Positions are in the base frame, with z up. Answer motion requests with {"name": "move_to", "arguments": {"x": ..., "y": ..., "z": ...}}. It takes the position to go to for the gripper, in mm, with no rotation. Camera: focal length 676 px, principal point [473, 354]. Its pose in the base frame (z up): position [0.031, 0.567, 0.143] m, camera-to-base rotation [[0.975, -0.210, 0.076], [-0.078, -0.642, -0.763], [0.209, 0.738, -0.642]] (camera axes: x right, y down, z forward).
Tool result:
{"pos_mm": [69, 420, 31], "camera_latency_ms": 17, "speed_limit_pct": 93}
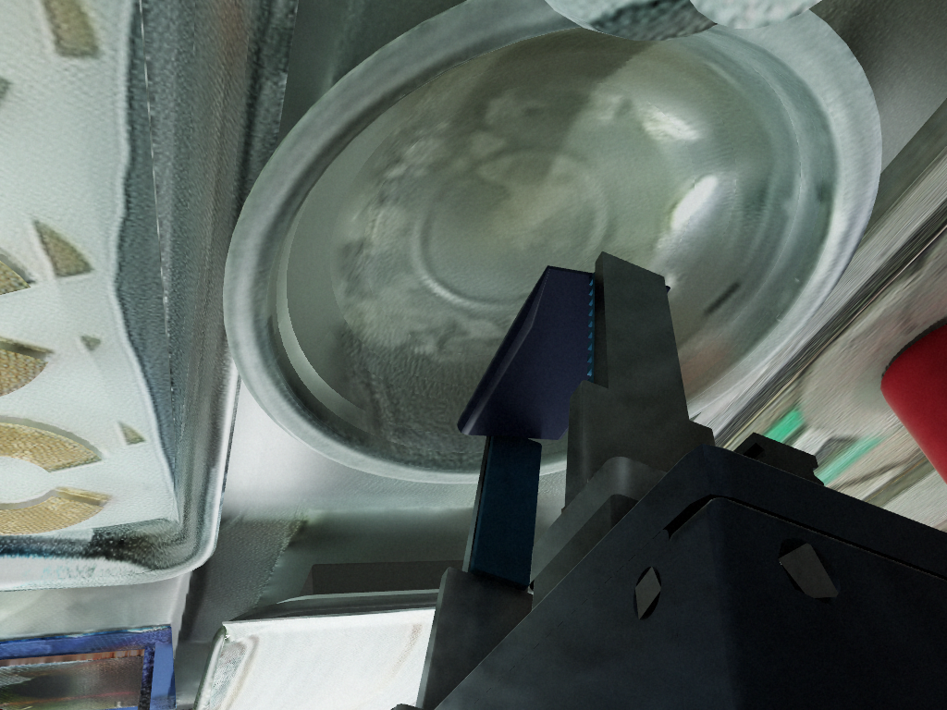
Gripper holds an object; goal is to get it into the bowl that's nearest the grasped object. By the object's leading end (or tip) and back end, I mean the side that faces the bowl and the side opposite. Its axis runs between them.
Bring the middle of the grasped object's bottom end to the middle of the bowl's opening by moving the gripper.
{"name": "move_to", "arguments": {"x": 83, "y": 407, "z": 2}}
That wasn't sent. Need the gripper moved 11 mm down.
{"name": "move_to", "arguments": {"x": 69, "y": 420, "z": 20}}
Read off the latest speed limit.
93%
